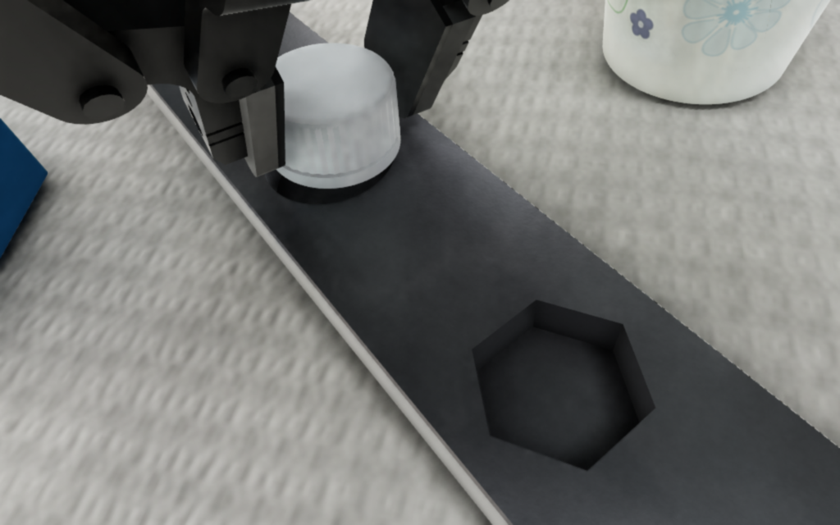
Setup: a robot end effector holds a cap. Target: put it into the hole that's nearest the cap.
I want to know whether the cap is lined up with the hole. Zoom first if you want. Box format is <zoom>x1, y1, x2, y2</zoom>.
<zoom>240, 50, 470, 280</zoom>
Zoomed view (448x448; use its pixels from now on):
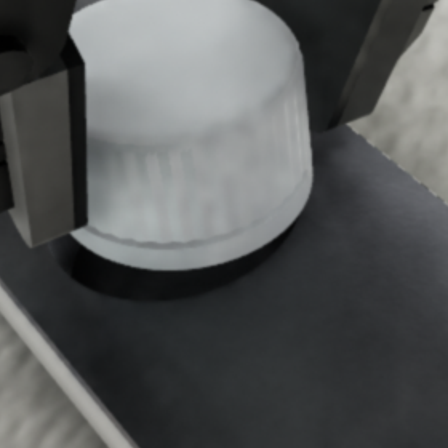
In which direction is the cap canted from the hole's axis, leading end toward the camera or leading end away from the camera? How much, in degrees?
Toward, 1 deg
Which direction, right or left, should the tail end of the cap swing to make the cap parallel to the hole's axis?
Left
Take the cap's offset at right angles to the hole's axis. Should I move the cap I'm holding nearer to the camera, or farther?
I should move it nearer.
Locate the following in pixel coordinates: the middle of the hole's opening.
(174, 201)
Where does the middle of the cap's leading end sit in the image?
(184, 181)
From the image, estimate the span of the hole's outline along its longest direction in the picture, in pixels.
263 px
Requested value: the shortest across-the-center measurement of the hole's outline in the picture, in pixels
178 px
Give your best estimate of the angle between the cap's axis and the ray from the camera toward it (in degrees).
51 deg
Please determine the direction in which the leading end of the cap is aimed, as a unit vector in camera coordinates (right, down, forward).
[0.02, 0.62, 0.79]
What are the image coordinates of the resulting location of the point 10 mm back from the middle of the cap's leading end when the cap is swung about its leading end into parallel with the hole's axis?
(166, 118)
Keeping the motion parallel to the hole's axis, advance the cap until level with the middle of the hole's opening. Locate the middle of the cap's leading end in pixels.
(187, 191)
